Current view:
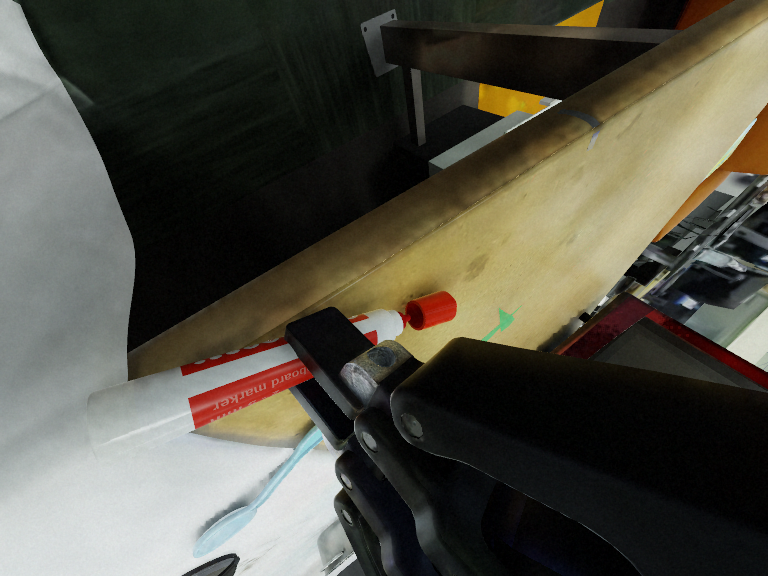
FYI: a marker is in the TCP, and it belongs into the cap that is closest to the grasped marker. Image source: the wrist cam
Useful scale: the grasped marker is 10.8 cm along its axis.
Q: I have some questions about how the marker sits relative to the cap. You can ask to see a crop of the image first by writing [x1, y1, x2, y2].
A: [340, 270, 460, 390]
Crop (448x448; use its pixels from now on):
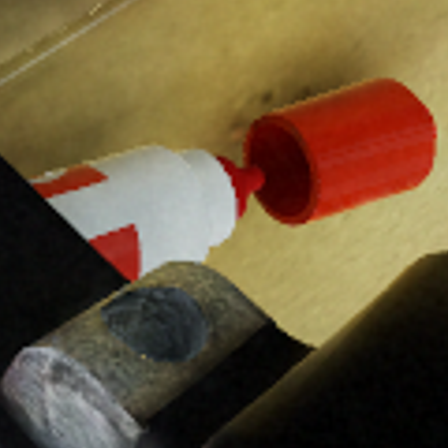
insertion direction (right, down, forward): [0.82, -0.19, 0.54]
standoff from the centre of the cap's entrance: 7.3 mm
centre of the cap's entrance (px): (278, 170)
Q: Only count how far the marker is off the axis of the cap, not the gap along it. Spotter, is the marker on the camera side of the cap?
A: Yes
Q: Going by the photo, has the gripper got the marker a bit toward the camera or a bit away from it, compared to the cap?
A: A bit toward the camera, 4.2 mm.
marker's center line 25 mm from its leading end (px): (109, 229)
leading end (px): (255, 176)
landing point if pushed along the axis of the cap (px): (296, 163)
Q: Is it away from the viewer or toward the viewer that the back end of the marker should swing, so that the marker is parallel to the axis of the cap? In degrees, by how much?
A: away, 7°
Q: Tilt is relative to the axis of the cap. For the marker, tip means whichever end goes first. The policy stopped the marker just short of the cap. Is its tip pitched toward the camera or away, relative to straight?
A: Its tip is pitched away from the camera.
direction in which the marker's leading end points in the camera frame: [0.75, -0.18, 0.64]
